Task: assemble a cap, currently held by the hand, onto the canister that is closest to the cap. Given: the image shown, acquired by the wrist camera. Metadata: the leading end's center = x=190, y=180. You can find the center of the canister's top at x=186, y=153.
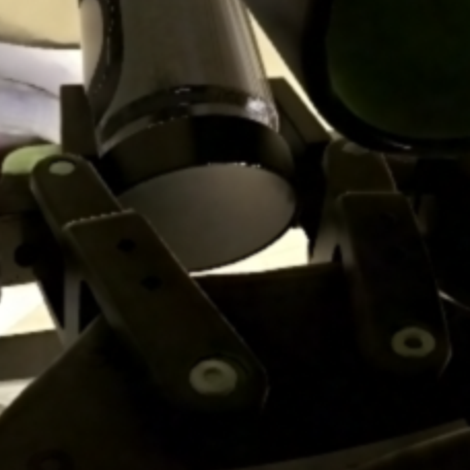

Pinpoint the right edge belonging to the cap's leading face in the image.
x=290, y=159
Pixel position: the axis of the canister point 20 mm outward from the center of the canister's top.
x=199, y=234
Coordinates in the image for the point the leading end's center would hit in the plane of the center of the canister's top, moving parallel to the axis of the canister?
x=186, y=153
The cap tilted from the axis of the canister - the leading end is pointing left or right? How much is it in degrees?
1 degree left
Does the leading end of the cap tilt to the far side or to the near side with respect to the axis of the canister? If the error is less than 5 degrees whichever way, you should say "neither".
far side
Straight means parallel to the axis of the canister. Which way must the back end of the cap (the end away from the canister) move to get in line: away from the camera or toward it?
Away from the camera
